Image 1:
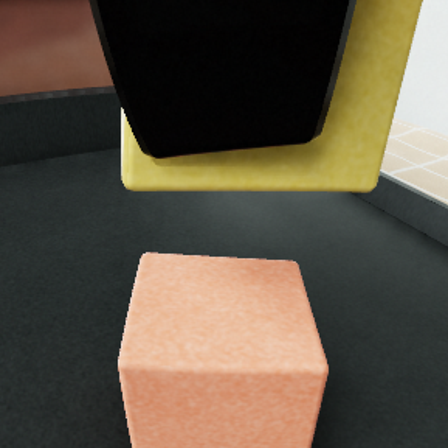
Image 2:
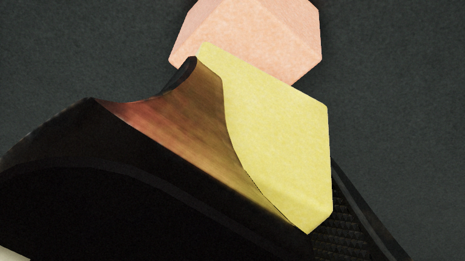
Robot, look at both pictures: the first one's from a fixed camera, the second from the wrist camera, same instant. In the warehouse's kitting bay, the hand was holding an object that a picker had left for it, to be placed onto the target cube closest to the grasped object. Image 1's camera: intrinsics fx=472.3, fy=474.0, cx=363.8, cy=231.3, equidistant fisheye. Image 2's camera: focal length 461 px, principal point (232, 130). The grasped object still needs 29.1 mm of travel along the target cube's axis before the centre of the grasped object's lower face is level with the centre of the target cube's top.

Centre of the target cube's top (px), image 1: (221, 302)
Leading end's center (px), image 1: (230, 149)
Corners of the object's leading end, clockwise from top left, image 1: (121, 116), (295, 124), (377, 196), (122, 195)
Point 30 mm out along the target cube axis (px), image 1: (235, 145)
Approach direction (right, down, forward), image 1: [-0.21, 0.88, 0.43]
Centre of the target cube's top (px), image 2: (242, 61)
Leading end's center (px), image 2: (234, 118)
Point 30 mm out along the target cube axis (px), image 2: (231, 121)
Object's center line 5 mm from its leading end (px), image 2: (232, 131)
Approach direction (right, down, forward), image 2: [0.12, -0.63, 0.77]
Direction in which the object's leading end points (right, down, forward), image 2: [0.12, -0.64, 0.76]
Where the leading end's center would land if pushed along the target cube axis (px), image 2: (244, 61)
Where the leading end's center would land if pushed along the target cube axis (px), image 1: (218, 300)

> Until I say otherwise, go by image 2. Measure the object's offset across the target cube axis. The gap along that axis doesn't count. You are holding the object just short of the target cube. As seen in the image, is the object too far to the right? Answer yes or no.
Yes

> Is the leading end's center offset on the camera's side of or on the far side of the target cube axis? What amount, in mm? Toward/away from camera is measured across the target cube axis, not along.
0.3 mm to the camera's side

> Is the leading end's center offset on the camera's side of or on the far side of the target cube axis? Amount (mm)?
0.3 mm to the camera's side

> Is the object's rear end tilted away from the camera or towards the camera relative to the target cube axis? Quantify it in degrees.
1° away

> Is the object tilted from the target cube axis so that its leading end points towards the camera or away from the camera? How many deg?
1° towards

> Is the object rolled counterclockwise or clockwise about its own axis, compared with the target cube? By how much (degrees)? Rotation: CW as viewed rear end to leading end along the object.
12° counterclockwise

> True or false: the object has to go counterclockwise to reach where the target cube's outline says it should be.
False.

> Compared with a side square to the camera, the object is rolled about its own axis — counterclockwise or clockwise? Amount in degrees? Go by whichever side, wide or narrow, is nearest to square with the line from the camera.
20° clockwise
